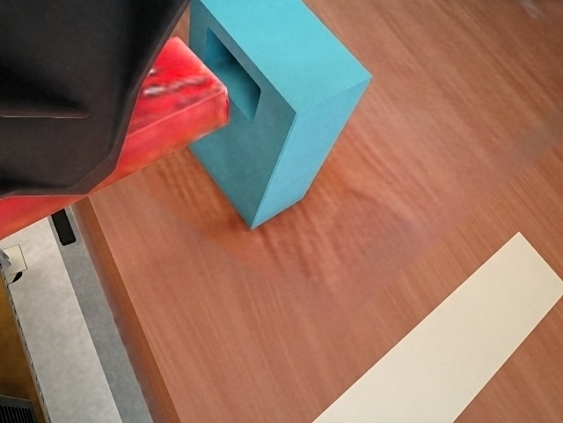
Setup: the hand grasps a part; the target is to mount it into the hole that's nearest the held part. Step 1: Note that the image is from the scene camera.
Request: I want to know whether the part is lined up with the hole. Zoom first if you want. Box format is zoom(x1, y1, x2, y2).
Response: zoom(120, 0, 300, 180)
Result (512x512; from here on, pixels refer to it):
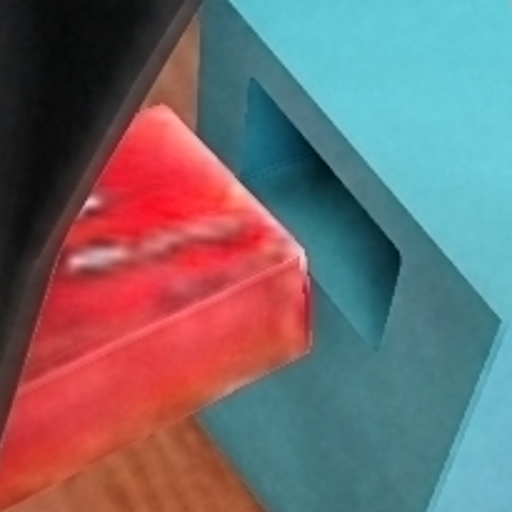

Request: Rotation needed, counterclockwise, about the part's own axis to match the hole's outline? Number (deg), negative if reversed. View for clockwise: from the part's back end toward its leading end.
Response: -8

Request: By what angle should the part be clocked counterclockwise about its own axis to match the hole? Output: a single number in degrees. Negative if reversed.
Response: -8

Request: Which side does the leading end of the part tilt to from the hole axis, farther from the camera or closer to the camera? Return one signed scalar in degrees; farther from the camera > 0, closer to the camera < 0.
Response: -3

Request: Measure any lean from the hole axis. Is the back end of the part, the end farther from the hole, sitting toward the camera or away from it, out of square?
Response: Away from it

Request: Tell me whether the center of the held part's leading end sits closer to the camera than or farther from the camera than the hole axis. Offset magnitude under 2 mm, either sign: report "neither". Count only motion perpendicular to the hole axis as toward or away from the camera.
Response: neither

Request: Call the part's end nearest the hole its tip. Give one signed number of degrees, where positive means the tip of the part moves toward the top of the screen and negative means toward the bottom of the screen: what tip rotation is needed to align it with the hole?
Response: -2

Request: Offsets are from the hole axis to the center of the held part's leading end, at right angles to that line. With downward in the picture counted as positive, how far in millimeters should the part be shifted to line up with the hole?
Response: +2.0 mm

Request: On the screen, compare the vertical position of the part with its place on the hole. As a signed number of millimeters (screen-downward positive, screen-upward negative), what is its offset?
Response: -2.0 mm

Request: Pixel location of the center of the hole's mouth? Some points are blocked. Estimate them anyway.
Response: [315, 218]

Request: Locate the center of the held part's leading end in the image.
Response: [242, 227]

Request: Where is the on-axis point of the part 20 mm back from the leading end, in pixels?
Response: [77, 302]

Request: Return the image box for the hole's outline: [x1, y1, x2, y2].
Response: [239, 71, 404, 356]

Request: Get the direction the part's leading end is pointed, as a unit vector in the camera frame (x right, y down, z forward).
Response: [0.78, -0.50, 0.37]

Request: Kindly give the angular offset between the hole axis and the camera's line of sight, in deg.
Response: 62 degrees

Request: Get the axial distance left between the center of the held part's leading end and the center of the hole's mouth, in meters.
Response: 0.0089 m

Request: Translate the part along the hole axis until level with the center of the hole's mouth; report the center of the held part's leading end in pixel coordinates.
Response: [308, 200]
